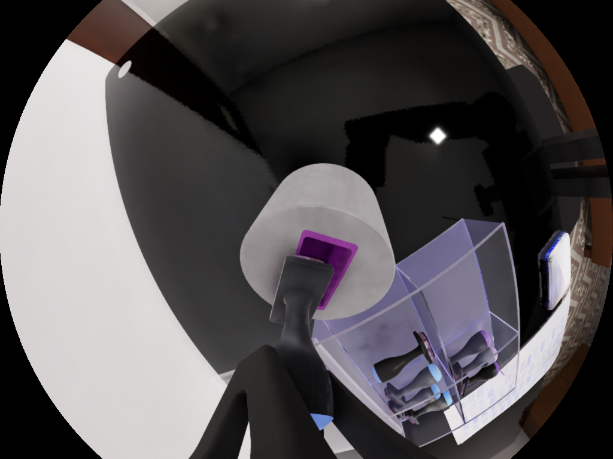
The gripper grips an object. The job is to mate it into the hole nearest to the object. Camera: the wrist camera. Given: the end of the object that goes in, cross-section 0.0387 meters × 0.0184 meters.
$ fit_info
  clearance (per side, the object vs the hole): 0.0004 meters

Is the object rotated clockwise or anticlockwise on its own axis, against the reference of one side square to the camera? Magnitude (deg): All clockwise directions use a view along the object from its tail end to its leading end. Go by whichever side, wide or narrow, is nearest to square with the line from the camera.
Clockwise, 12°
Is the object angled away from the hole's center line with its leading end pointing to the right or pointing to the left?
Left
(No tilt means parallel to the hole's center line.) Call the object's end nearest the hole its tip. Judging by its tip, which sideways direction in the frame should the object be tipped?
Right
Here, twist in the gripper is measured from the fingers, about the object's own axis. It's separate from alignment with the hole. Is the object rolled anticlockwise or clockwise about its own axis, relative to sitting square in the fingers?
Anticlockwise
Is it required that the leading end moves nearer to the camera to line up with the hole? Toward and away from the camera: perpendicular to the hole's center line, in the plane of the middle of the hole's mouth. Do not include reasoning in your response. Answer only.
Yes
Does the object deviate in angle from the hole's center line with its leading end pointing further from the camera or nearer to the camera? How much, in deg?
Further, 5°
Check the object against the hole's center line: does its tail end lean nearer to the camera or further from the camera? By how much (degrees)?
Nearer, 5°
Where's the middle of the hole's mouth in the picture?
(315, 277)
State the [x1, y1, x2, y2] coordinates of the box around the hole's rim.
[285, 235, 353, 307]
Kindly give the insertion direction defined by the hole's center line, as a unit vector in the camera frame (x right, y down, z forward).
[0.15, -0.54, 0.83]
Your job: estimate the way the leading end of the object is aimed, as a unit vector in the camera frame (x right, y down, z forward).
[0.01, -0.49, 0.87]
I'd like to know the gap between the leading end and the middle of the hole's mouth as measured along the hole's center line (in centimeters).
0.3 cm
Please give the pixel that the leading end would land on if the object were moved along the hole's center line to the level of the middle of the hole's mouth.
(299, 281)
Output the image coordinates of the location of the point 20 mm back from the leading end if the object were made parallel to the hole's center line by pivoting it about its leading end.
(289, 323)
